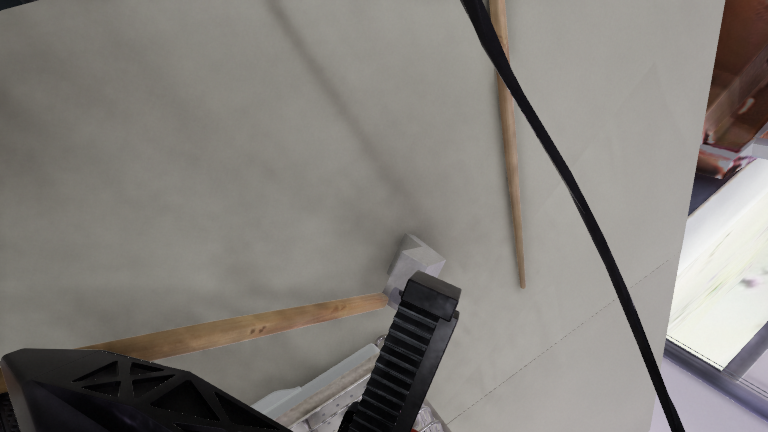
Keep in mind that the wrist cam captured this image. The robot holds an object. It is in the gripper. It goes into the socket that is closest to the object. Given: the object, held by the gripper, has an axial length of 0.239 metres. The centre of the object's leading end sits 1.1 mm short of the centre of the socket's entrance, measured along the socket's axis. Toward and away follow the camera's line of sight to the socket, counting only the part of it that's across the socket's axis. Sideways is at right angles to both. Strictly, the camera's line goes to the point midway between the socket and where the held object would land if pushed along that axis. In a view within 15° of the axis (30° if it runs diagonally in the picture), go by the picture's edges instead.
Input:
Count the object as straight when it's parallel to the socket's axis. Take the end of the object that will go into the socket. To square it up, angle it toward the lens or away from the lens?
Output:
Away from the lens
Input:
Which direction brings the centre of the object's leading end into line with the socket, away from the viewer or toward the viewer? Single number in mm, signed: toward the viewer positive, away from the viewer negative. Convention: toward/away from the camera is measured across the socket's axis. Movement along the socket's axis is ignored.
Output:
+8
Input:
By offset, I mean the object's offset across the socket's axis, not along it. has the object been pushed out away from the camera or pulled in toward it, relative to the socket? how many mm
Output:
pushed out away from the camera, 8 mm
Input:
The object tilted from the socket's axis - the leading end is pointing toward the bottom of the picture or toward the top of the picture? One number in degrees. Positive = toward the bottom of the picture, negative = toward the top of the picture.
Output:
+7
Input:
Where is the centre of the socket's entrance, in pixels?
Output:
(397, 296)
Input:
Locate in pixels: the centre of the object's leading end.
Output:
(383, 299)
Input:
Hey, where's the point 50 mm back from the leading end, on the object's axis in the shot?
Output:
(322, 312)
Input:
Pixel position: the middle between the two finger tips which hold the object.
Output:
(7, 375)
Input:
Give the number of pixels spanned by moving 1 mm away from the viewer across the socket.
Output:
1.6
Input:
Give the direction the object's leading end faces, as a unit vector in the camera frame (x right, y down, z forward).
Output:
[0.55, 0.06, 0.83]
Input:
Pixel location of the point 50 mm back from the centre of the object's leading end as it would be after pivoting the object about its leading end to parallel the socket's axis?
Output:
(336, 321)
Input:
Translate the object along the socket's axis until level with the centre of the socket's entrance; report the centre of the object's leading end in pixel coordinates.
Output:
(384, 299)
